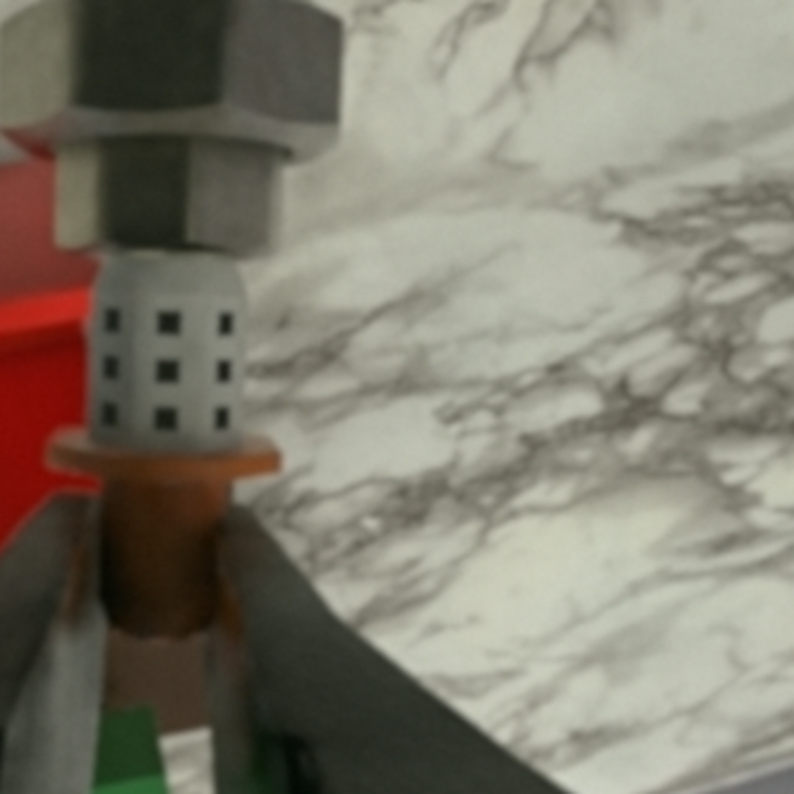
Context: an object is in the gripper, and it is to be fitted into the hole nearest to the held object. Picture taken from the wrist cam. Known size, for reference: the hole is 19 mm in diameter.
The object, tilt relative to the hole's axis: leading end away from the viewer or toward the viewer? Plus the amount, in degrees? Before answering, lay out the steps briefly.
If it were straight, the object would be seen about 87° from end-on
It's seen about 88° from end-on
Its tail end leans 88 - 87 = 1° away from the viewer, so its leading end points toward the viewer
Answer: Toward, 1°
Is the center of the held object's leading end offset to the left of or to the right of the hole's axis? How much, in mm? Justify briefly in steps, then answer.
Leading end at [170, 257], hole at [169, 257]
Gap along the axis ≈ 0.6 mm
Pushed straight in, it lands at [170, 252]
Its miss has a component of 0.9 px to the right
Scale that way ≈ 8.58 px/mm
Offset = 0.9 / 8.58 = 0.1 mm
Answer: Right, 0.1 mm
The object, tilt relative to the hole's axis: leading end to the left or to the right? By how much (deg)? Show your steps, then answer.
Leading end at [170, 257]
30 mm back along its center line: [161, 523]
If it were straight, that would be at [164, 524]
The difference has a component of 2.4 px to the left
At about 8.82 px/mm, that's 2.4 / 8.82 = 0.3 mm
Its tail end leans asin(0.3 / 30) = 1° that way, so its leading end points to the right
Answer: Right, 1°
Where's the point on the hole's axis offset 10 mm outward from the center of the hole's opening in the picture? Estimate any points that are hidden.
[167, 339]
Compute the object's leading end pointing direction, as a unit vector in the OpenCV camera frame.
[0.03, -1.00, -0.09]
